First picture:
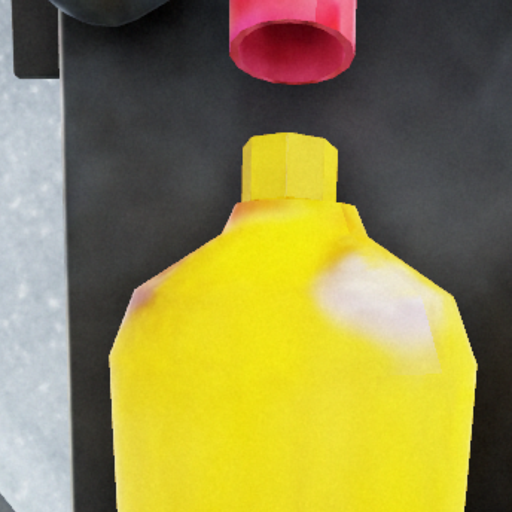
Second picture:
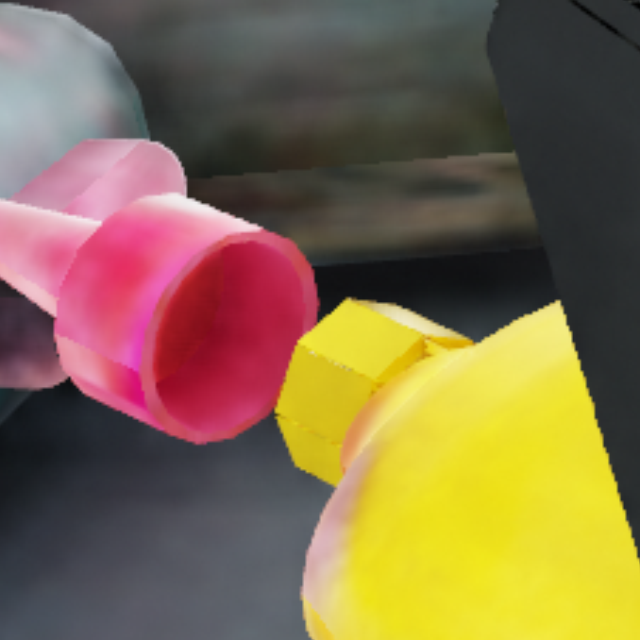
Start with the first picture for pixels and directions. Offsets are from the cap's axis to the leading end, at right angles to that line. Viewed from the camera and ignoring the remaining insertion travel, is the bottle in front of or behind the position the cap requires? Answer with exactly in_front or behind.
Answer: in_front
